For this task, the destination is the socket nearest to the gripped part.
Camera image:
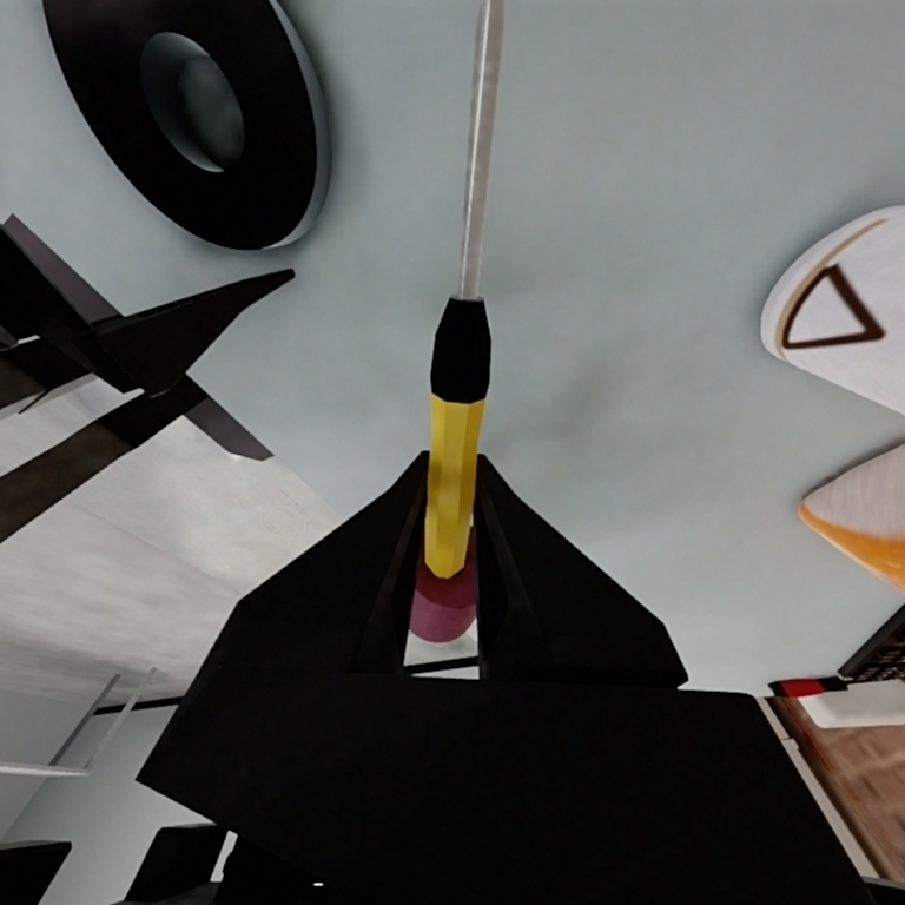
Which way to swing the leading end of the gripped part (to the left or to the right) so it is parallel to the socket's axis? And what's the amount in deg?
Left, 8 degrees
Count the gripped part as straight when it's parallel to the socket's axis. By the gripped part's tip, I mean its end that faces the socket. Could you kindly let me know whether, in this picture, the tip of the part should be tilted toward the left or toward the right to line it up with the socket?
The tip should be tilted toward the left.
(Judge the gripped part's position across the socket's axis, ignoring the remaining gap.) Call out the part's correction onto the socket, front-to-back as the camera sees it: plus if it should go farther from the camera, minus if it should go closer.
+8 mm
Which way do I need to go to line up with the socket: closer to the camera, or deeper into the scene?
Deeper into the scene.
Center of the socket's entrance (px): (452, 557)
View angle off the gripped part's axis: 30 degrees
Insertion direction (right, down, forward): [-0.20, 0.76, 0.62]
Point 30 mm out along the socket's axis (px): (465, 522)
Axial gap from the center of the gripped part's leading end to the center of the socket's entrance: 2 mm
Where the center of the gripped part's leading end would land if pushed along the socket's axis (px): (443, 568)
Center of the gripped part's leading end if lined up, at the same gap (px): (452, 555)
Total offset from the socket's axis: 8 mm
